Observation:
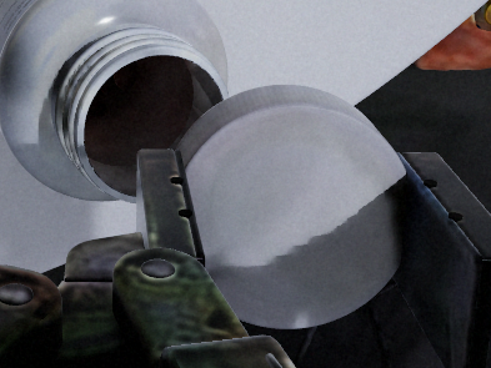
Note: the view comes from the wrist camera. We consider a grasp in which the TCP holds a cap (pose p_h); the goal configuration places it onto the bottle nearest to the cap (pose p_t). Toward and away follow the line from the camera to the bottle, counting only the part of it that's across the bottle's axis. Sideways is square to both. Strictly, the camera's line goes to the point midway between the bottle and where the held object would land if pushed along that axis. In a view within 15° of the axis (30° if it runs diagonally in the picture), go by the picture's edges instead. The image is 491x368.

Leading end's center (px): (279, 194)
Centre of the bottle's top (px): (156, 127)
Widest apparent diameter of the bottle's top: 167 px
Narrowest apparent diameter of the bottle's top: 146 px
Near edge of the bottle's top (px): (99, 76)
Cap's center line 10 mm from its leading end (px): (291, 218)
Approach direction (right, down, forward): [-0.27, -0.24, 0.93]
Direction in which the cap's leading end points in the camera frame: [0.01, -0.21, 0.98]

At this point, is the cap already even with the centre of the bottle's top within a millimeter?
No
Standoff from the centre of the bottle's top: 37 mm
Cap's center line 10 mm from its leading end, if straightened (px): (308, 219)
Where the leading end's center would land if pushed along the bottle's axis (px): (196, 123)

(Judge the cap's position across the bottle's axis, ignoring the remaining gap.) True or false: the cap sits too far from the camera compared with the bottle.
True

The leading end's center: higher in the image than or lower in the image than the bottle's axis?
Higher

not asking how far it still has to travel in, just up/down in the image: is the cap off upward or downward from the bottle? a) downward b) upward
b

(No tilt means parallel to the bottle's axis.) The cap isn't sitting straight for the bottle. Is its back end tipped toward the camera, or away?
Toward
